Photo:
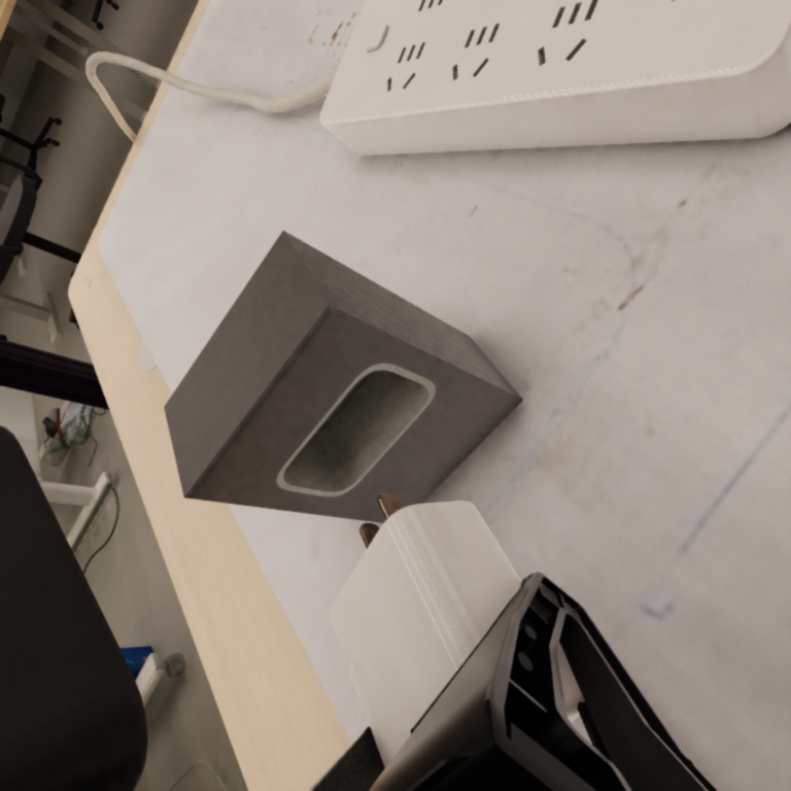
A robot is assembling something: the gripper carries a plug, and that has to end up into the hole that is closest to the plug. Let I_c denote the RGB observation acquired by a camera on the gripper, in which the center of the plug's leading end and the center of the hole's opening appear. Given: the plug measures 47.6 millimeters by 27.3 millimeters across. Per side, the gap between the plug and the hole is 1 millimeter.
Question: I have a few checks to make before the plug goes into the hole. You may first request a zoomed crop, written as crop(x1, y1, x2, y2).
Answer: crop(70, 270, 540, 740)
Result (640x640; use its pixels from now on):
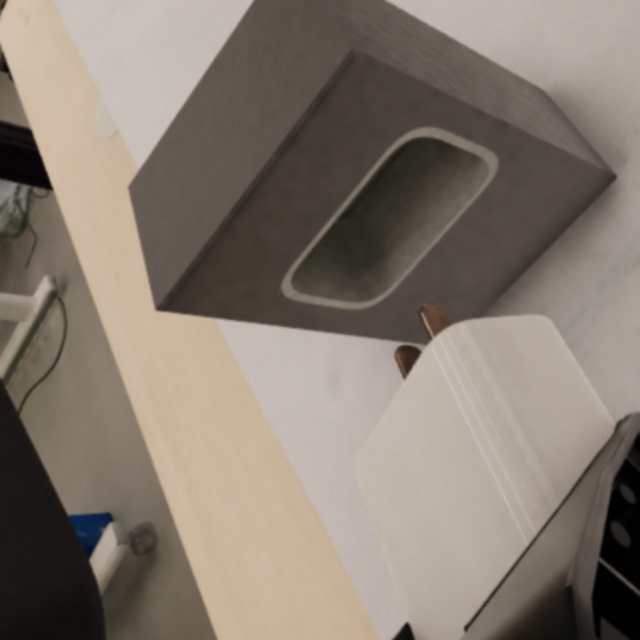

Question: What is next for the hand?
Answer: Twist the plug 16 degrees clockwise, as seen from its rear end. Move the plug 5 mm right. Then guide it straight in.

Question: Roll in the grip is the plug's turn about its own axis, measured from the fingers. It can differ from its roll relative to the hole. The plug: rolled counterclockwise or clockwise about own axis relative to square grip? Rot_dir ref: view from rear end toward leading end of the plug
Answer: Counterclockwise
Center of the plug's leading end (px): (416, 325)
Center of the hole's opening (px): (390, 226)
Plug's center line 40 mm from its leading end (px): (503, 512)
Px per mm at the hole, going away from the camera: 2.7

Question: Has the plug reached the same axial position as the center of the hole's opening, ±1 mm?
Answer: No
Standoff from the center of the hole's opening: 26 mm
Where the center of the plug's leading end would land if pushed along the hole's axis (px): (371, 236)
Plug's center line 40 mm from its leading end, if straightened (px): (508, 510)
